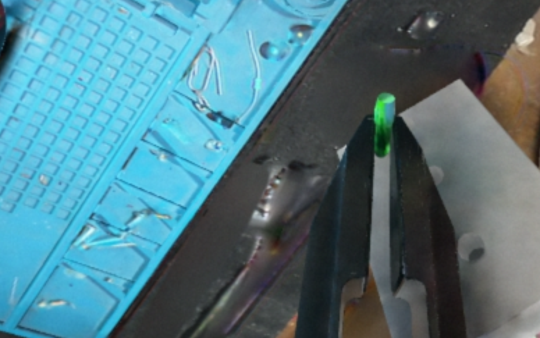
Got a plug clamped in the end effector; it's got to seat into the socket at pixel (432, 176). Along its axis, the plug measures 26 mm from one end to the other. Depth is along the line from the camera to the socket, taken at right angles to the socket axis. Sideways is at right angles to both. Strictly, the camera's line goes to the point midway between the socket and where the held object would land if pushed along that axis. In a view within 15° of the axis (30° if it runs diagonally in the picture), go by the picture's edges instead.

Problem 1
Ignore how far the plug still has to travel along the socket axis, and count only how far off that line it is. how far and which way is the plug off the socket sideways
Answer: 11.4 mm left
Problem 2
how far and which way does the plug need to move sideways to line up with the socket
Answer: 11.4 mm right
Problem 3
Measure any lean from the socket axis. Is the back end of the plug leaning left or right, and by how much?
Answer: Right, 30°
